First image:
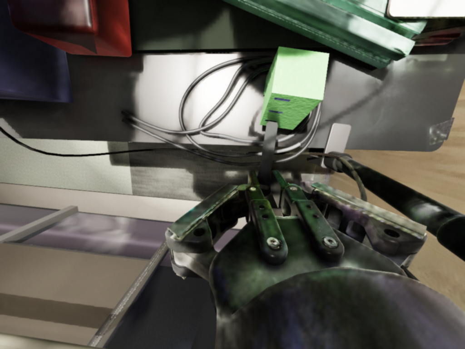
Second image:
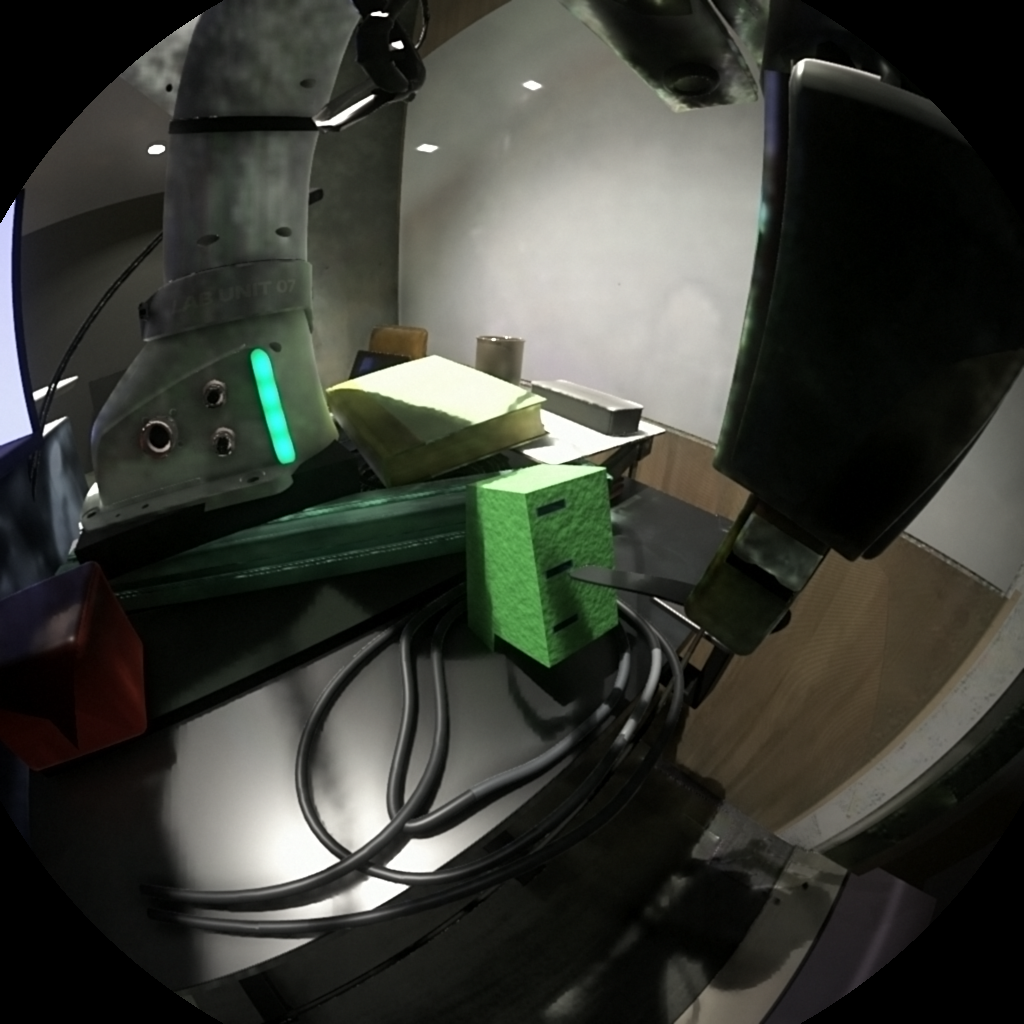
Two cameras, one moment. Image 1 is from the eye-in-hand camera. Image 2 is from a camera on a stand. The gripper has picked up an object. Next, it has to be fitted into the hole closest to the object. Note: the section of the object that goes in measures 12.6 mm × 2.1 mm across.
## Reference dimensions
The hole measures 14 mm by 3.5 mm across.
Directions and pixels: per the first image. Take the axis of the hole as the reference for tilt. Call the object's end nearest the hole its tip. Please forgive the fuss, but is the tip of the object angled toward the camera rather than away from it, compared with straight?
No
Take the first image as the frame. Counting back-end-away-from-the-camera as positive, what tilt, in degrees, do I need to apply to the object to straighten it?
3 degrees
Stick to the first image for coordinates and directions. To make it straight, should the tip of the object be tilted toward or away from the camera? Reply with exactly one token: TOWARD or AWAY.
TOWARD
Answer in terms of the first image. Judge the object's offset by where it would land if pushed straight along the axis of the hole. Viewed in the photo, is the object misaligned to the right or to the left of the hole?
Left
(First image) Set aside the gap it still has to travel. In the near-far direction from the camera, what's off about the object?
It's too near the camera.
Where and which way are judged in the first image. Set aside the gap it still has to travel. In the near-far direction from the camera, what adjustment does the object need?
Move it farther from the camera.
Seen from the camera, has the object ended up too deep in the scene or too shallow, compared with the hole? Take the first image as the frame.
Too shallow
